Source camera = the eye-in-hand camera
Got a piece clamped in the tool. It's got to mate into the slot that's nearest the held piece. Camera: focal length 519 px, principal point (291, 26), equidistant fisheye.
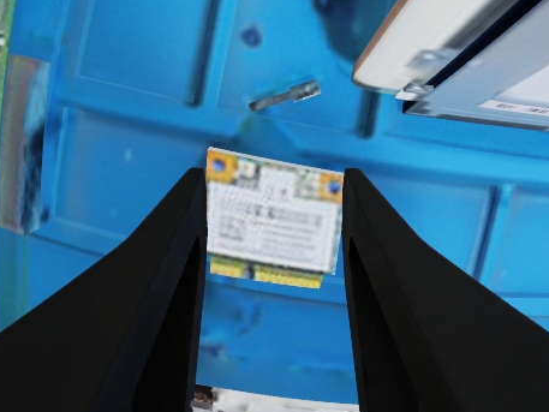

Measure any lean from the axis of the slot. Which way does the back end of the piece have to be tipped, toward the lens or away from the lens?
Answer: Toward the lens
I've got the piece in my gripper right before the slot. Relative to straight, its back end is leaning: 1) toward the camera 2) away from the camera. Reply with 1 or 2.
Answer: 2
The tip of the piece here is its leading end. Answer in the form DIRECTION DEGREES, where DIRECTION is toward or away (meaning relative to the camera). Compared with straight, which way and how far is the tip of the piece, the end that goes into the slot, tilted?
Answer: toward 2.9
